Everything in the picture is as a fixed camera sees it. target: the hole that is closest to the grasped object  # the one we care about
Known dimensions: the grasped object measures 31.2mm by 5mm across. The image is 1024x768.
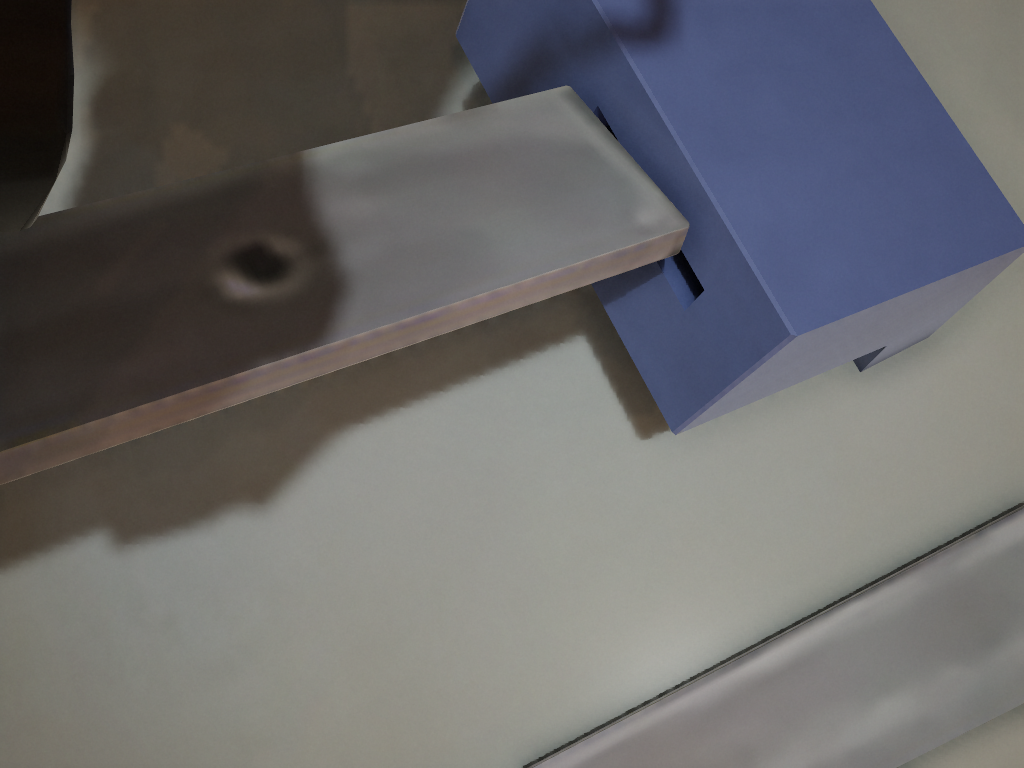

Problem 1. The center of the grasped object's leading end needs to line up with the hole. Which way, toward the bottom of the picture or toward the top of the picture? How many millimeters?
6 mm down
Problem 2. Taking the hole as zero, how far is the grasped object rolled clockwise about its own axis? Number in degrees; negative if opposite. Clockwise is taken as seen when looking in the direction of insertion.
-16.5
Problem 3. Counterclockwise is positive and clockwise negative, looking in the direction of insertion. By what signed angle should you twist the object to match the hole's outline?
-16.5°
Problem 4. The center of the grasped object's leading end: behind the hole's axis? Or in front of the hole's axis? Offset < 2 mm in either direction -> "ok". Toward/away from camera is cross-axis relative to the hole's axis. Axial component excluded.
in front
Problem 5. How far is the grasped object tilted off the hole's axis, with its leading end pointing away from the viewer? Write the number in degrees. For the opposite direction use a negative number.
0.3
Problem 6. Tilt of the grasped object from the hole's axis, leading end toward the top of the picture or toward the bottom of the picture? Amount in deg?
0.8 degrees up
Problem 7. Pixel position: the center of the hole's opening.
x=640, y=207
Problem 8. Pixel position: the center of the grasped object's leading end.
x=626, y=163
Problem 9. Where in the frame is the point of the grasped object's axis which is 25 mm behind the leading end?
x=470, y=207
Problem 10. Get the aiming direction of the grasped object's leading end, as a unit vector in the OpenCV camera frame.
[0.84, -0.32, 0.44]
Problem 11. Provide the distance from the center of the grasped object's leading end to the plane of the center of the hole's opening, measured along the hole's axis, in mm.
5
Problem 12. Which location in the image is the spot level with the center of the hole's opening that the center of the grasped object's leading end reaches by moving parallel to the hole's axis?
x=651, y=156
